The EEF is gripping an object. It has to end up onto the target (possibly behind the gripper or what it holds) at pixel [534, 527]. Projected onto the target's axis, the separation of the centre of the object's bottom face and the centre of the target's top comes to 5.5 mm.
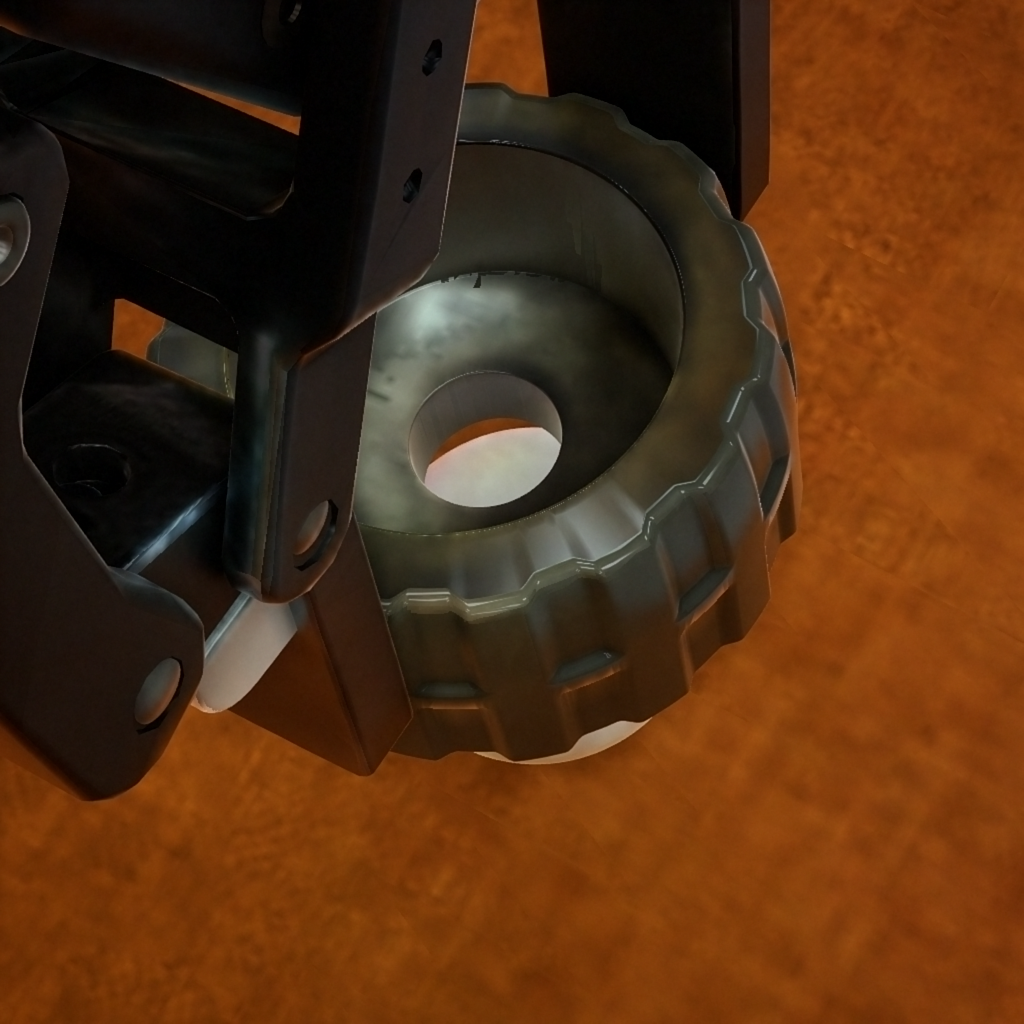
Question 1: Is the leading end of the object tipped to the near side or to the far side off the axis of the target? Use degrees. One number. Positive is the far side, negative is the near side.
-4
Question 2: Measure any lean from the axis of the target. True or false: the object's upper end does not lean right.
true
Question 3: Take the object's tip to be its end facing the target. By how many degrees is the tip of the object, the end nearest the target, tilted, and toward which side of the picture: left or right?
7° to the right
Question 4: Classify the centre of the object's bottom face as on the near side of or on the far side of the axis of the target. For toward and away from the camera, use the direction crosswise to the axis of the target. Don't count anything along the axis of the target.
Far side
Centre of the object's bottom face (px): (499, 487)
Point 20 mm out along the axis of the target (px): (533, 440)
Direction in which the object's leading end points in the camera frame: [0.14, 0.47, 0.87]
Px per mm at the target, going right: 9.8
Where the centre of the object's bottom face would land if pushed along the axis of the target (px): (500, 510)
